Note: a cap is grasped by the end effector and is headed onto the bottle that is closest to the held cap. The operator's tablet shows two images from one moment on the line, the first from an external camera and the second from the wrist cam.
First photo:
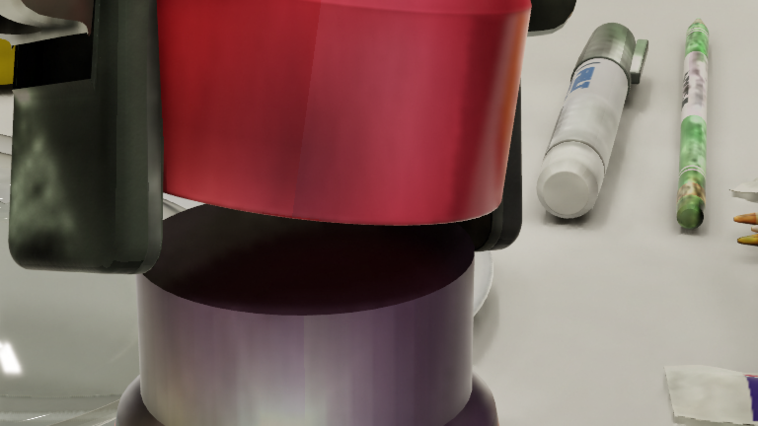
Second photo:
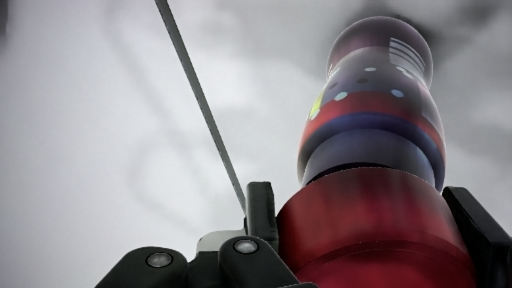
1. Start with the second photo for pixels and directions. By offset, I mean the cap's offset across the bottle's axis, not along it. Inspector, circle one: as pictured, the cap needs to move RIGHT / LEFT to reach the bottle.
Right
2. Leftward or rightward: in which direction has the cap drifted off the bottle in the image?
Leftward
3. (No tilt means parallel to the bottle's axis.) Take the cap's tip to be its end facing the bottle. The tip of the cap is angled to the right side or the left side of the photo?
It is angled to the left side.
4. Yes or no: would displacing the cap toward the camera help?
No
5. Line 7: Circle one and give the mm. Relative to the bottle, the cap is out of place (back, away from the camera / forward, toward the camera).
Forward, toward the camera, 0.7 mm
